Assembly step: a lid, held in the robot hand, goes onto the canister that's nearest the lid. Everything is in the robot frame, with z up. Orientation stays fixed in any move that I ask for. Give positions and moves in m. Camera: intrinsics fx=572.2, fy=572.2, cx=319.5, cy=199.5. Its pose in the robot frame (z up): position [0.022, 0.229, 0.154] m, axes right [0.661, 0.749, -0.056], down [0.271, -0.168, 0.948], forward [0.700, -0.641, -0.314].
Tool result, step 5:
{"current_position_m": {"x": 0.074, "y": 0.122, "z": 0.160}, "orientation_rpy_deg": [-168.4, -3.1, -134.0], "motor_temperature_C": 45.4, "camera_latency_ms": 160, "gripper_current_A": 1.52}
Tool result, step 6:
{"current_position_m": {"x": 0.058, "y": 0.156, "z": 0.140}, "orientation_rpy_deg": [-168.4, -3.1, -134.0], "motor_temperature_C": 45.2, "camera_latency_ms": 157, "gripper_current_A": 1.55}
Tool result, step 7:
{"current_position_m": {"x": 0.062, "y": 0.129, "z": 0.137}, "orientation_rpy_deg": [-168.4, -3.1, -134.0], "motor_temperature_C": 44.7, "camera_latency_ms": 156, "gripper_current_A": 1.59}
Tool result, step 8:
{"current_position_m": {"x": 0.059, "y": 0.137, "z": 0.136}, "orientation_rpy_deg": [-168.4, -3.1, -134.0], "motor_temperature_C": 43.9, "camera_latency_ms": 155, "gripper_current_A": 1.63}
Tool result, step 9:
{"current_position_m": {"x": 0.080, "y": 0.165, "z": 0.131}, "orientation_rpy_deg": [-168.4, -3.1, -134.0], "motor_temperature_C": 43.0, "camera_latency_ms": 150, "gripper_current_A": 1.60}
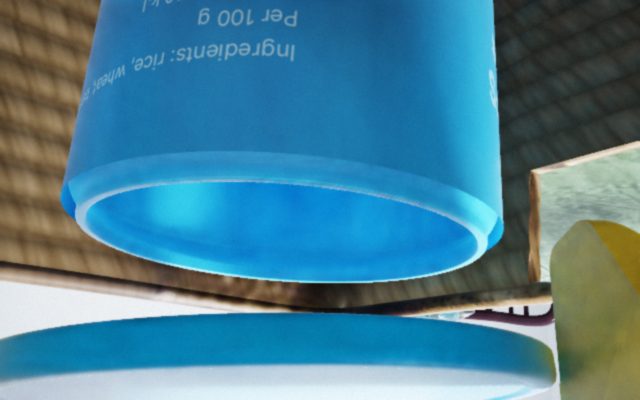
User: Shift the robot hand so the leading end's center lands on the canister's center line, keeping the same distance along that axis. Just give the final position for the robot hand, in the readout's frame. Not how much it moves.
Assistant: {"x": 0.090, "y": 0.155, "z": 0.131}

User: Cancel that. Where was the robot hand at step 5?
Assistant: {"x": 0.074, "y": 0.122, "z": 0.160}

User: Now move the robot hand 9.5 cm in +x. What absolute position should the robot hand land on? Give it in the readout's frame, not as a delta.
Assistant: {"x": 0.175, "y": 0.165, "z": 0.131}

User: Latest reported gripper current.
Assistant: 1.60 A
